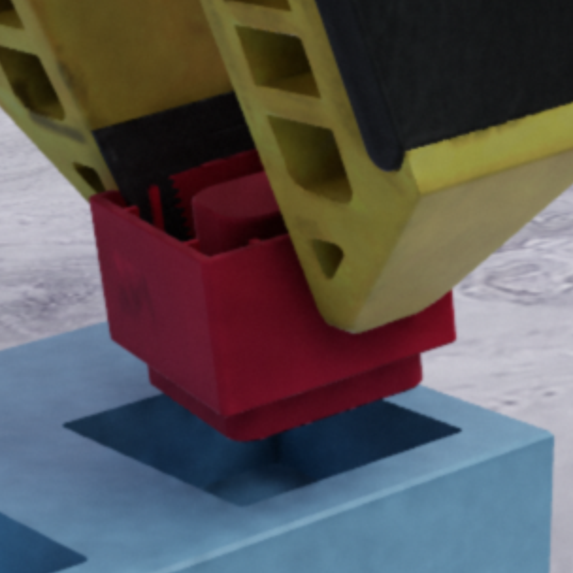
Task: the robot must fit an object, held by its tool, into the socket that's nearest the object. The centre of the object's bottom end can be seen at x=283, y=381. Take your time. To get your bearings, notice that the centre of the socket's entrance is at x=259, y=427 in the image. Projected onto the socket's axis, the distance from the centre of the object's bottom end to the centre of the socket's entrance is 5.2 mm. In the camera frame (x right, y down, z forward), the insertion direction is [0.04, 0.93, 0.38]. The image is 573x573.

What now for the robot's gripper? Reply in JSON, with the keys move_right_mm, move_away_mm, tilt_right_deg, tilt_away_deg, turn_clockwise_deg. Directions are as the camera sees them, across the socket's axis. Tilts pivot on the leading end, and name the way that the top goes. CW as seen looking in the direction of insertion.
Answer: {"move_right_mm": -3.1, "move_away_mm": -2.2, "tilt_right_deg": 6, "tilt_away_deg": 4, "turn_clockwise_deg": -12}

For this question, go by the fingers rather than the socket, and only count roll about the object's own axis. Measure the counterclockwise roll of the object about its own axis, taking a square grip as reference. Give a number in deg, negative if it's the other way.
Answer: -11

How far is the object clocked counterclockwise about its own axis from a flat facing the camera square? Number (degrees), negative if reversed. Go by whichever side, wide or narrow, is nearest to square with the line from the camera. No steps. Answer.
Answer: 26
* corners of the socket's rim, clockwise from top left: x=58, y=424, x=274, y=359, x=465, y=430, x=241, y=508
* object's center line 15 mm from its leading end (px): x=270, y=267
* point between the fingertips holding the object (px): x=280, y=315
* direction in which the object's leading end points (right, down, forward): [0.14, 0.89, 0.42]
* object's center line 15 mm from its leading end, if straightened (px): x=282, y=264
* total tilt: 7°
